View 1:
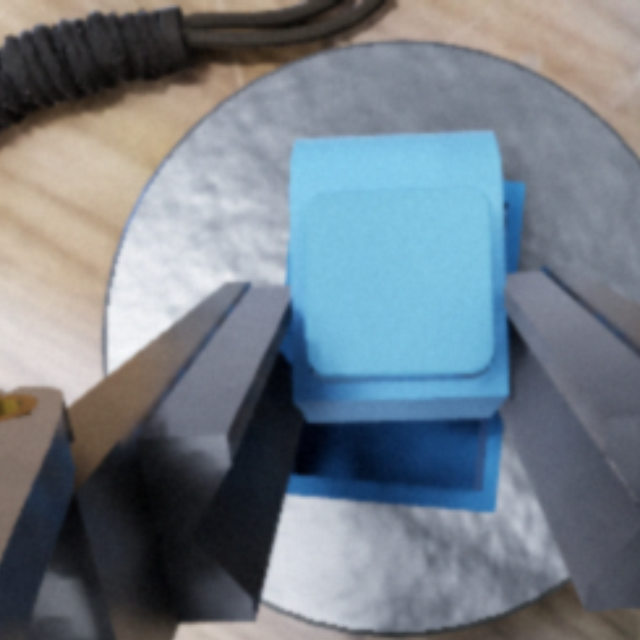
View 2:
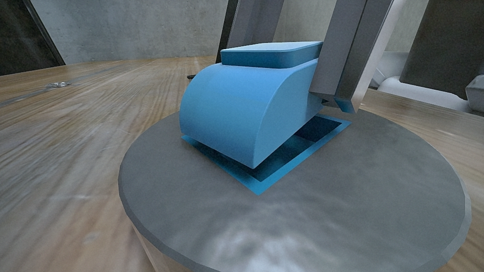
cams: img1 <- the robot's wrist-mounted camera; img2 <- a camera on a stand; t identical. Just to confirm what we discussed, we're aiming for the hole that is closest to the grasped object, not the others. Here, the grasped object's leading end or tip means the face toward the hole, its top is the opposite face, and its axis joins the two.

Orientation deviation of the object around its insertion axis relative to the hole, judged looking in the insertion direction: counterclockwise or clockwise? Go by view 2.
counterclockwise
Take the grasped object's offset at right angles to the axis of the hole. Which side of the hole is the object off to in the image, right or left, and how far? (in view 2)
Left, 4.6 mm
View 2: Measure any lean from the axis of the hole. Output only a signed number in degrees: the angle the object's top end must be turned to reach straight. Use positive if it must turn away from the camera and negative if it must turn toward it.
2.8
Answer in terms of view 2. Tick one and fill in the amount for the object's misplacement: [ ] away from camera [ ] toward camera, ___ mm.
Toward camera, 6.3 mm
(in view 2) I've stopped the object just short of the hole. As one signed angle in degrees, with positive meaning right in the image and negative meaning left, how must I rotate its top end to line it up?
2.1°
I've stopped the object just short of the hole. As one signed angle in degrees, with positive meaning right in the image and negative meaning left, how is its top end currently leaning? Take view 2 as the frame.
-2.1°
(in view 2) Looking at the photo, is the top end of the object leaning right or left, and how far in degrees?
Left, 2.1°
